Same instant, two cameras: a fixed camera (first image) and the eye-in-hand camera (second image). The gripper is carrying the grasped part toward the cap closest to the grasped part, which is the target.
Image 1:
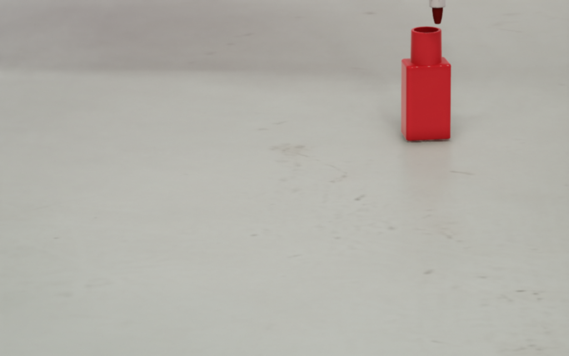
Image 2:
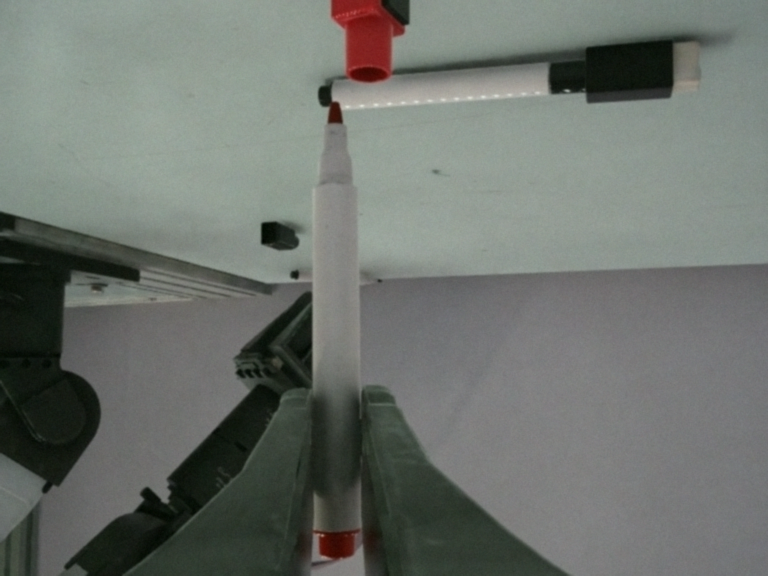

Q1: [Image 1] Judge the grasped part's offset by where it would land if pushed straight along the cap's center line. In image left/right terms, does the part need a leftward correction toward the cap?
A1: Yes

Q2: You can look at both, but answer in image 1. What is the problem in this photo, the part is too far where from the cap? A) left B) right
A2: B

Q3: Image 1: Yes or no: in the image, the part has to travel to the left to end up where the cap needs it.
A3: Yes

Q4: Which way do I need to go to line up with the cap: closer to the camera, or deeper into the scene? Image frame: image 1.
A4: Deeper into the scene.
